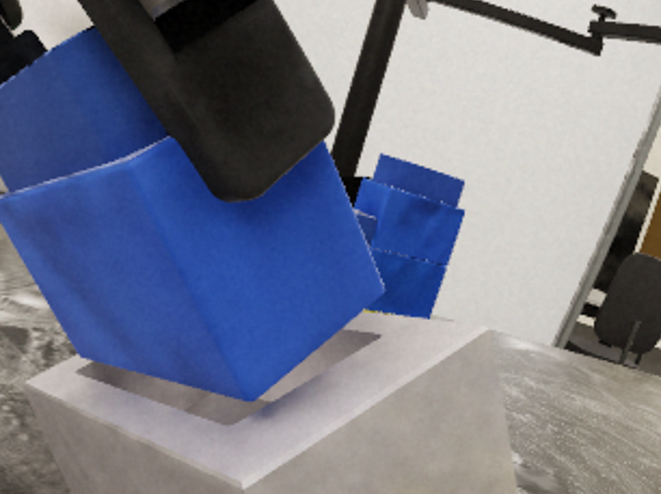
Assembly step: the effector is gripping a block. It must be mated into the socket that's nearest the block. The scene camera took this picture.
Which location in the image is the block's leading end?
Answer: (211, 326)

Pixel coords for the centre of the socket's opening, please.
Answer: (207, 354)

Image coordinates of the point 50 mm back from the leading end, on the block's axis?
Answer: (84, 79)

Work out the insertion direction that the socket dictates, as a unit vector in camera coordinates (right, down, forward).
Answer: [0.29, 0.86, 0.42]

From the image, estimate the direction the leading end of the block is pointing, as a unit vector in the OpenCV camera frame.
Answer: [0.40, 0.77, 0.49]

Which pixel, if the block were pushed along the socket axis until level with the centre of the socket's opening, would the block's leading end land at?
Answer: (223, 359)

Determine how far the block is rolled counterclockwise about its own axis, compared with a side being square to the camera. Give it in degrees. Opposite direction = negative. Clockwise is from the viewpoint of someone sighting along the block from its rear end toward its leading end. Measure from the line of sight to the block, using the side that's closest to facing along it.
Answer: 26.6

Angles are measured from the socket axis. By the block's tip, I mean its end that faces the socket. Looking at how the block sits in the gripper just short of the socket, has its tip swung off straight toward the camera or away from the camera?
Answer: Its tip has swung 4.8° away from the camera.

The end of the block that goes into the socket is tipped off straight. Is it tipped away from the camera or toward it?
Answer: away

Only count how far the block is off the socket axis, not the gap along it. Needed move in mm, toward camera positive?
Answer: -6 mm

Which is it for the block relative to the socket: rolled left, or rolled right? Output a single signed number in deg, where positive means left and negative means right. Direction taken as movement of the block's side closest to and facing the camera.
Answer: -1.6

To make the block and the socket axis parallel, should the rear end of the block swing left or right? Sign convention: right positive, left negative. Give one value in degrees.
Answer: 7.6
